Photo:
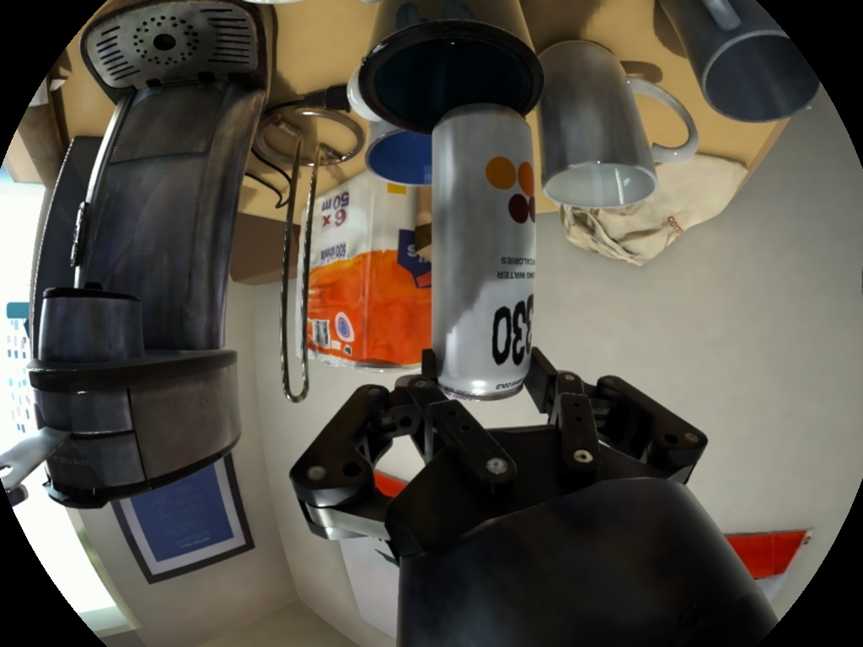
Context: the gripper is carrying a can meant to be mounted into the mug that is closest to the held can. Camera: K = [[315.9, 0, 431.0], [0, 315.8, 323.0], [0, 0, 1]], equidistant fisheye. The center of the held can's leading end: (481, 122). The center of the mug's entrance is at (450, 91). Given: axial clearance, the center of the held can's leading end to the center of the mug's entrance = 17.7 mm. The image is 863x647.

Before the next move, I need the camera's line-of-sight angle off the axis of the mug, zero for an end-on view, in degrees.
49 degrees
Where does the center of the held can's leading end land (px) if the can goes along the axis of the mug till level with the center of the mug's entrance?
(479, 98)
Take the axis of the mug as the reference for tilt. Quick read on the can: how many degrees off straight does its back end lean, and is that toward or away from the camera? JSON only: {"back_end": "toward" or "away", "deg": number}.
{"back_end": "away", "deg": 9}
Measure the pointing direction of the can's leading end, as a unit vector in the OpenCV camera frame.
[-0.01, -0.99, -0.16]
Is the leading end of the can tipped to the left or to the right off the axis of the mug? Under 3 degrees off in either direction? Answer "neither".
neither
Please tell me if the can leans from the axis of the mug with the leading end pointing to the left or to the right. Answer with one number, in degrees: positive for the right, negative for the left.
0
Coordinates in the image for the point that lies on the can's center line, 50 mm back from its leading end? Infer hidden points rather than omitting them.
(485, 206)
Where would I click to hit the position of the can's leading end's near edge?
(482, 101)
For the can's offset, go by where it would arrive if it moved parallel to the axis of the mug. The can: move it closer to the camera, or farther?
Closer
